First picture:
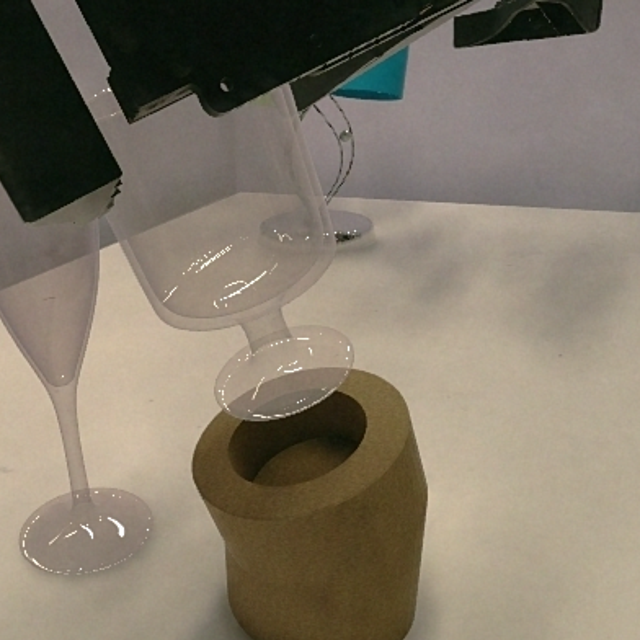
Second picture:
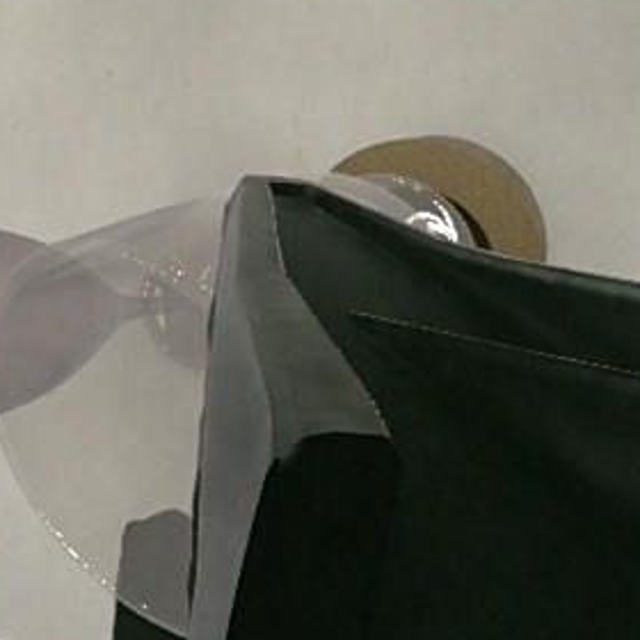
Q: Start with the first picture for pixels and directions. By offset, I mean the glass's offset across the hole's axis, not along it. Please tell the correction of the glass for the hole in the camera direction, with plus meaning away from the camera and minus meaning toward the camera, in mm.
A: -6.6 mm

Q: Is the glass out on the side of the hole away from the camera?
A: Yes

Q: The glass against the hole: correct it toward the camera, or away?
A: toward the camera

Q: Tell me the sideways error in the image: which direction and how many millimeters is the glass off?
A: Right, 4.1 mm

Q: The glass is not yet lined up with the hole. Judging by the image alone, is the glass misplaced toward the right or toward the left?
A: Toward the right

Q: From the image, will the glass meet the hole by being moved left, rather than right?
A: Yes
